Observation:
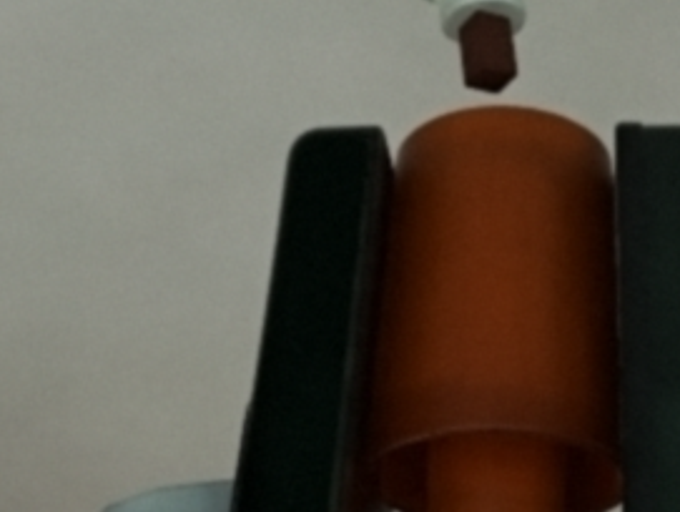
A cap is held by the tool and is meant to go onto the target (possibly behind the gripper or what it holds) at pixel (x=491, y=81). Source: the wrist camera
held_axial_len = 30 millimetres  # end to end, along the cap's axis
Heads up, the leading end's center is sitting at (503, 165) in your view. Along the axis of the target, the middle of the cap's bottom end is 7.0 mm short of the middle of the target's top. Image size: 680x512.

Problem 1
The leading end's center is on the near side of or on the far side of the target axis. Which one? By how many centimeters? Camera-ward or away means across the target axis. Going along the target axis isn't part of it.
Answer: 0.20 cm to the far side
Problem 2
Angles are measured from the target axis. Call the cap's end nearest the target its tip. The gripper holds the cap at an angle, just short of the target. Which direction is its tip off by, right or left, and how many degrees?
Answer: Right, 8 degrees
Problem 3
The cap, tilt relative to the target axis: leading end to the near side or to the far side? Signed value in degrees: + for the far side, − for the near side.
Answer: +4
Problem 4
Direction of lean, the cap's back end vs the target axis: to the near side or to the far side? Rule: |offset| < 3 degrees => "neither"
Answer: near side
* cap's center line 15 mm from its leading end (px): (499, 337)
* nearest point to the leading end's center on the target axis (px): (501, 154)
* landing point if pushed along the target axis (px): (494, 93)
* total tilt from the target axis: 9 degrees
